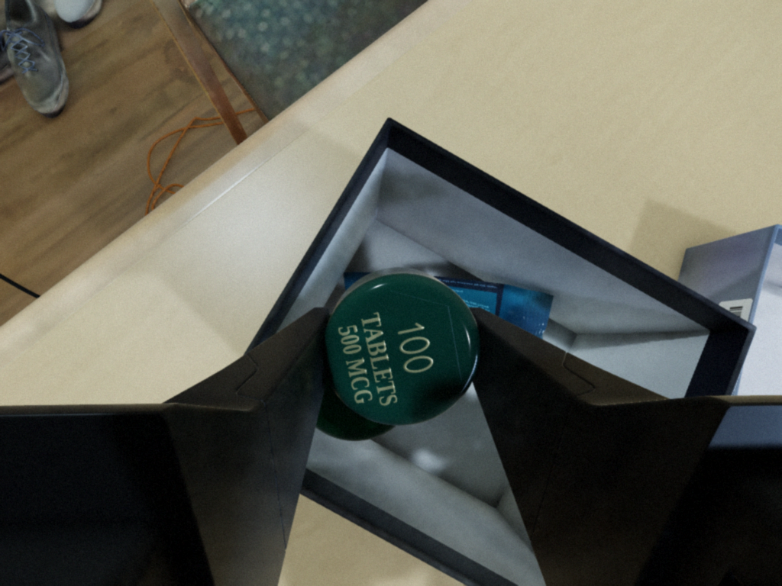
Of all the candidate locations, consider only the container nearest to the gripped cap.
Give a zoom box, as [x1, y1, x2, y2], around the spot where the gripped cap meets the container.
[240, 130, 600, 490]
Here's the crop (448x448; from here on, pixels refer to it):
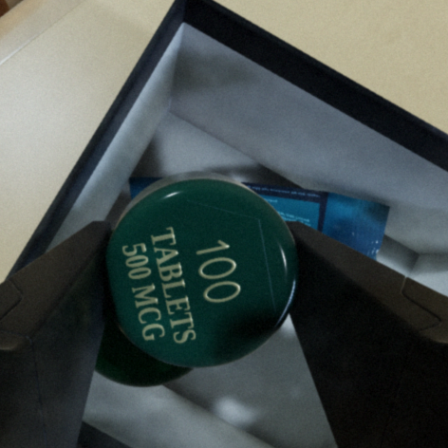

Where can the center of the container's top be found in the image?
(146, 312)

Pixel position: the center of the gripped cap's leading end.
(196, 254)

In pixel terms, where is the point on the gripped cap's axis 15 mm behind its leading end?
(201, 275)

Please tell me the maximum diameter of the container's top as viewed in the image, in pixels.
124 px

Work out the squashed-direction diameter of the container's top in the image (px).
119 px

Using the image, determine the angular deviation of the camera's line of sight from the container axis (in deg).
6 degrees

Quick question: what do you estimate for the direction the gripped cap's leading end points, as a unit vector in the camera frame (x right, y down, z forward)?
[-0.06, -0.18, 0.98]

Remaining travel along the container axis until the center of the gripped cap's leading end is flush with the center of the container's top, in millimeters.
Hard to tell from nearly end-on: roughly 2 to 16 mm. A side view would settle it.

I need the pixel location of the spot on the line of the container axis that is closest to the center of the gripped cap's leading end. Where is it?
(147, 319)

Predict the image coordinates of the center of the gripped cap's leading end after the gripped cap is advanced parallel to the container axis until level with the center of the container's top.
(190, 254)

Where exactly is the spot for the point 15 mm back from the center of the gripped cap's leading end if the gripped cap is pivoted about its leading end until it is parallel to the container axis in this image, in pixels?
(204, 253)

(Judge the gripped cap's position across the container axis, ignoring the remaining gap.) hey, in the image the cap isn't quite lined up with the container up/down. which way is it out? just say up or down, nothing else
up

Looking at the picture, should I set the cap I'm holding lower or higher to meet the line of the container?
lower

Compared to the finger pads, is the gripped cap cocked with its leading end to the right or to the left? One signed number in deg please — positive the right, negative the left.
0

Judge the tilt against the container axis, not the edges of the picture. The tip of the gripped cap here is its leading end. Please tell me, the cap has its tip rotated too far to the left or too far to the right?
Too far to the right.

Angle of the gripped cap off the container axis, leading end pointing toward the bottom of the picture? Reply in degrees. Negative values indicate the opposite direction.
-17

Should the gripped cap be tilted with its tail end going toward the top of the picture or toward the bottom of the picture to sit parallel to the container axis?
Up

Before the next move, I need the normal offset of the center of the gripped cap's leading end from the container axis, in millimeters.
19 mm
